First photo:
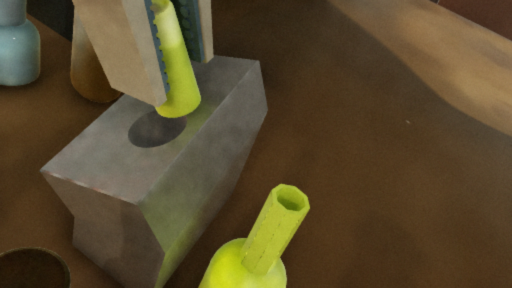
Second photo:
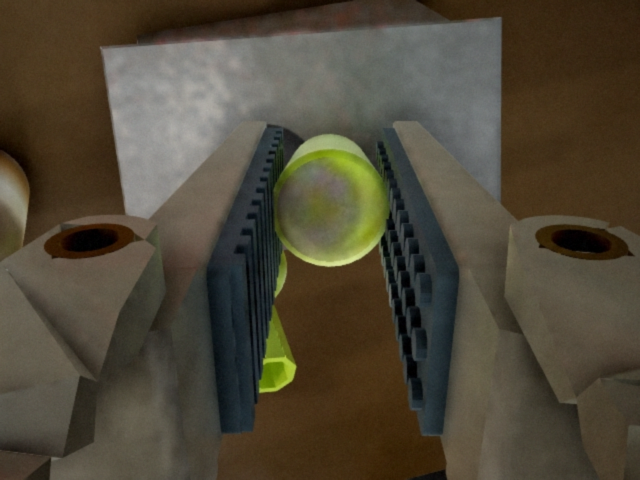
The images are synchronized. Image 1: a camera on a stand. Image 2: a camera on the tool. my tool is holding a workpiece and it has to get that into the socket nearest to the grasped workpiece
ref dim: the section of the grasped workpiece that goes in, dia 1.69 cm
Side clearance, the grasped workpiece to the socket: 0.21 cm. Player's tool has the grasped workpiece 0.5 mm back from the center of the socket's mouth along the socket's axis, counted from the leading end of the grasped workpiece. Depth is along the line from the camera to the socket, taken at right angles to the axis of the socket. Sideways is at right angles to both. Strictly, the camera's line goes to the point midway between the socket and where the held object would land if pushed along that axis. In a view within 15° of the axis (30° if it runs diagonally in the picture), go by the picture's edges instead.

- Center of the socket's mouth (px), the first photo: x=157, y=126
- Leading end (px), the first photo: x=179, y=104
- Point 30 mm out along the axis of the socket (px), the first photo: x=124, y=50
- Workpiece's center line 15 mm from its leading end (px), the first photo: x=166, y=69
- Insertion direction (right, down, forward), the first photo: [0.16, 0.73, 0.66]
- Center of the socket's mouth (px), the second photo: x=266, y=176
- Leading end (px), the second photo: x=329, y=175
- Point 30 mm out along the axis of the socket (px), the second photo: x=248, y=201
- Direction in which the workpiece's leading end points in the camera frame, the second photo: [0.01, -0.25, 0.97]
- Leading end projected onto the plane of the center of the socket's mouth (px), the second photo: x=329, y=174
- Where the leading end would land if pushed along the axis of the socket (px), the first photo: x=179, y=105
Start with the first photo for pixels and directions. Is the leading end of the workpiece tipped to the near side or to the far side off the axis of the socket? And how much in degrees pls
Far side, 1 degree
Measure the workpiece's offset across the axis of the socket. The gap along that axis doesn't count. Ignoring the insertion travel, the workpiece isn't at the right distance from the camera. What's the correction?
Bring it closer to the camera.
